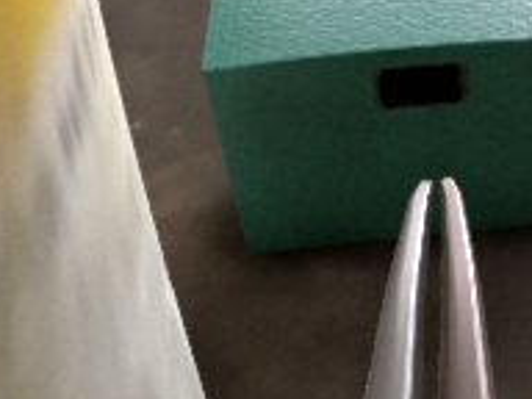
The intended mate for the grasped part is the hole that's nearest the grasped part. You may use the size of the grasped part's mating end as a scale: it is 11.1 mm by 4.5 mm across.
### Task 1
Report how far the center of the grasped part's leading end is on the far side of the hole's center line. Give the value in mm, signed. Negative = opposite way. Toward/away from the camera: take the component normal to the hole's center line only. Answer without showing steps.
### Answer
-2.8
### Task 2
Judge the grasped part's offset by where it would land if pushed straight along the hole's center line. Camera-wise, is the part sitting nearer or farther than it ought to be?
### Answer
nearer
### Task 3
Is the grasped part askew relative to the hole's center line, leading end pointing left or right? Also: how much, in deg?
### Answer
Right, 6°
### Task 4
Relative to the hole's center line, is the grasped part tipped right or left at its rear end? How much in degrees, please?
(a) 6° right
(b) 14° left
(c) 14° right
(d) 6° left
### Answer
d
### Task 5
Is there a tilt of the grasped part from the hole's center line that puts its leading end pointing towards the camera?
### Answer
No
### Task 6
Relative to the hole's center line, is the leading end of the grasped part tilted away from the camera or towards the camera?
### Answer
Away
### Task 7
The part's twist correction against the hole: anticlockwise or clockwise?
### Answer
The twist correction is clockwise.
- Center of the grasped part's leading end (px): (436, 185)
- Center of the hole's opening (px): (421, 86)
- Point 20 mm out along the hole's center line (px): (434, 158)
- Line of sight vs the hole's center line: 37°
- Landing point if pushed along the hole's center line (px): (416, 74)
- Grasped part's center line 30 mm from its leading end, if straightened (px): (463, 340)
